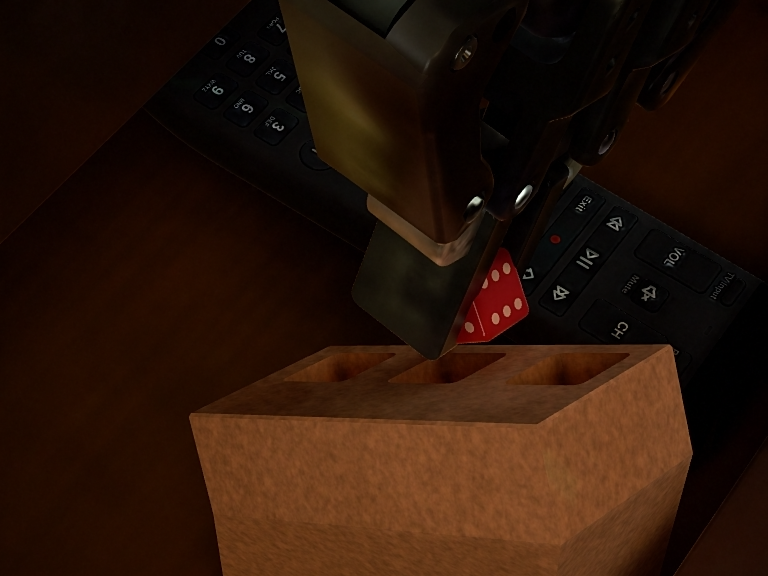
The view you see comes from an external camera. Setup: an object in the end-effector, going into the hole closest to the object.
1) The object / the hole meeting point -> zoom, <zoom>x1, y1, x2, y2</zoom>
<zoom>310, 90, 700, 480</zoom>
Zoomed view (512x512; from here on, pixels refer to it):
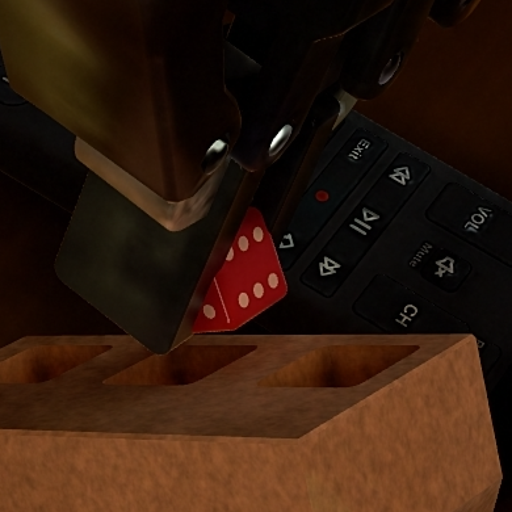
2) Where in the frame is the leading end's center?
[228, 316]
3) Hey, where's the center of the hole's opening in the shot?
[180, 364]
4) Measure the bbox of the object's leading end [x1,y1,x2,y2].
[161, 294, 294, 339]
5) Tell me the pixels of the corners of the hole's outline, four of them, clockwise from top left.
[96, 384], [171, 345], [264, 345], [189, 385]
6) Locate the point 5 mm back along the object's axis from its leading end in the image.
[217, 284]
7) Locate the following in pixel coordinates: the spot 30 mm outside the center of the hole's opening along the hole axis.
[135, 161]
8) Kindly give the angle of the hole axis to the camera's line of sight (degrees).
75.4
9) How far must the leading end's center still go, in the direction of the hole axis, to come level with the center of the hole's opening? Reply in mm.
5.8 mm
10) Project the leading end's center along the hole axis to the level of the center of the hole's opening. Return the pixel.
[236, 355]
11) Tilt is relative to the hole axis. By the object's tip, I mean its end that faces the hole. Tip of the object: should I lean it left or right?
Left.
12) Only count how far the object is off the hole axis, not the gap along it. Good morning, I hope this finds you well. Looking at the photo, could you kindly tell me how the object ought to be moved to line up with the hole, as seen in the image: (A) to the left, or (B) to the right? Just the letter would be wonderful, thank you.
A
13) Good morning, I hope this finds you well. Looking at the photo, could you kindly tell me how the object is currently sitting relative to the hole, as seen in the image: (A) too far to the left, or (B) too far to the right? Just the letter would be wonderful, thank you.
B
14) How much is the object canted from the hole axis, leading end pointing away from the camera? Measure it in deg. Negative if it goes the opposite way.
1.4
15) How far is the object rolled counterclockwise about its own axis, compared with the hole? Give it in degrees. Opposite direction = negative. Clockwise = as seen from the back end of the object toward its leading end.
-1.0
